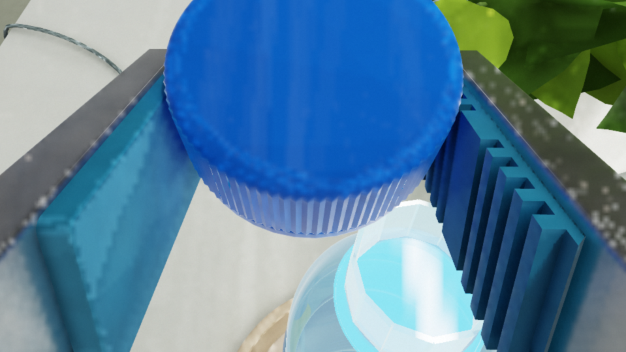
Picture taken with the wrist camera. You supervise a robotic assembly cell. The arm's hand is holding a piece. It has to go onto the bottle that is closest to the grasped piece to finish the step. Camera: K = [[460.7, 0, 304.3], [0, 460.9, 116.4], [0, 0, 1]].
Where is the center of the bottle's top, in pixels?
(425, 263)
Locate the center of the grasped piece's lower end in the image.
(310, 122)
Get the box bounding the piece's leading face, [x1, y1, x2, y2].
[192, 31, 428, 238]
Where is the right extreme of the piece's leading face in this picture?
(426, 155)
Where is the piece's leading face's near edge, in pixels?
(269, 233)
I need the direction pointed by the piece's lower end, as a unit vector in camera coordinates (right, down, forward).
[-0.01, 0.49, 0.87]
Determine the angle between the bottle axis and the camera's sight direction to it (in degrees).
29
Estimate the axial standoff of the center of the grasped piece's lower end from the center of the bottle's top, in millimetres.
44.8
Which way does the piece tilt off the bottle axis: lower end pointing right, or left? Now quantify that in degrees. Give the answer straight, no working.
4 deg left
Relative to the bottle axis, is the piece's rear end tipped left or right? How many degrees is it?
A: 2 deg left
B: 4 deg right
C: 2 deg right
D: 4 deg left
B
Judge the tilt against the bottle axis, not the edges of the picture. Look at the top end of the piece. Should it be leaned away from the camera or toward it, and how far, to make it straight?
Away from the camera, 13 degrees
